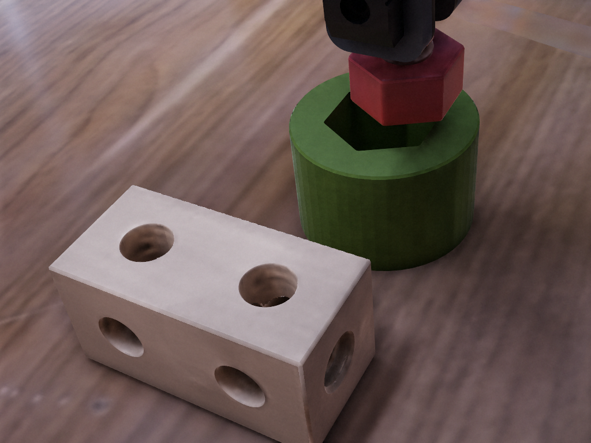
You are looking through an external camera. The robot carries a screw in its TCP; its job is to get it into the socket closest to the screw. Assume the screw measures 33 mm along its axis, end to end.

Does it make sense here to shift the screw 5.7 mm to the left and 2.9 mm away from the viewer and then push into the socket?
Yes. It's already straight, so go ahead.
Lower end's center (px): [406, 96]
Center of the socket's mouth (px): [382, 117]
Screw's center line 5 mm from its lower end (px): [406, 77]
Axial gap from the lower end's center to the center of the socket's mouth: 7.8 mm
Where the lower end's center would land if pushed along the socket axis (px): [406, 123]
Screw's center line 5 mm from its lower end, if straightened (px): [406, 77]
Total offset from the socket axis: 6.3 mm
